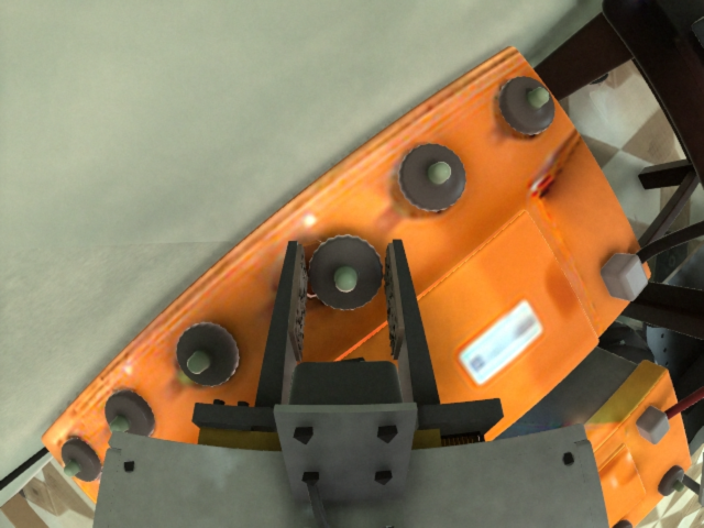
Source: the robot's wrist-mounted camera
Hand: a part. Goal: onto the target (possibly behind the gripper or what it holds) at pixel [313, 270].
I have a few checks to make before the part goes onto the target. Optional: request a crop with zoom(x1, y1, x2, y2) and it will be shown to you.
zoom(220, 140, 430, 350)
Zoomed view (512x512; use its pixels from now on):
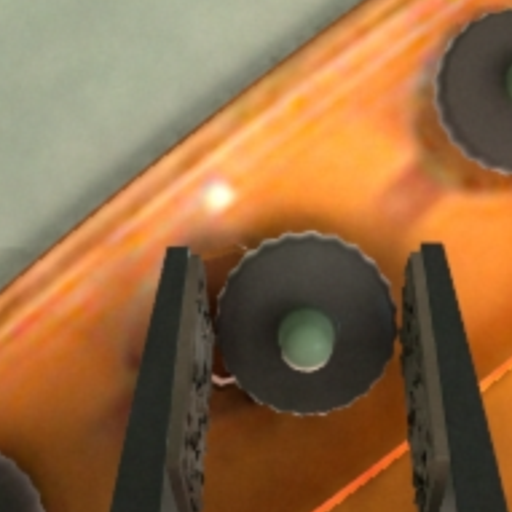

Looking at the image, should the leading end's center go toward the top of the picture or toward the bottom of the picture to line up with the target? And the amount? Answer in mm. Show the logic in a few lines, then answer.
Leading end at (306, 319), target at (227, 318)
Gap along the axis ≈ 3.7 mm
Pushed straight on, it lands at (306, 317)
Its miss has a component of 0.7 px toward the top of the picture
Scale that way ≈ 4.89 px/mm
Offset = 0.7 / 4.89 = 0.1 mm
Answer: 0.1 mm down

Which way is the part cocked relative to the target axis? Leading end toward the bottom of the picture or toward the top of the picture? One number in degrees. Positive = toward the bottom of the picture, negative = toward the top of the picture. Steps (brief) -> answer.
Leading end at (306, 319)
20 mm back along its center line: (306, 343)
If it were straight, that would be at (308, 329)
The difference has a component of 13.6 px toward the bottom of the picture
At about 5.62 px/mm, that's 13.6 / 5.62 = 2.4 mm
Its back end leans asin(2.4 / 20) = 7° that way, so its leading end points toward the top of the picture
Answer: -7

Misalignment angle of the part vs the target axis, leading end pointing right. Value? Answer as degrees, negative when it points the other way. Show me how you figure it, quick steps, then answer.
Leading end at (306, 319)
20 mm back along its center line: (306, 343)
If it were straight, that would be at (308, 329)
The difference has a component of 2.0 px left
At about 5.65 px/mm, that's 2.0 / 5.65 = 0.4 mm
Its back end leans asin(0.4 / 20) = 1° that way, so its leading end points right
Answer: 1
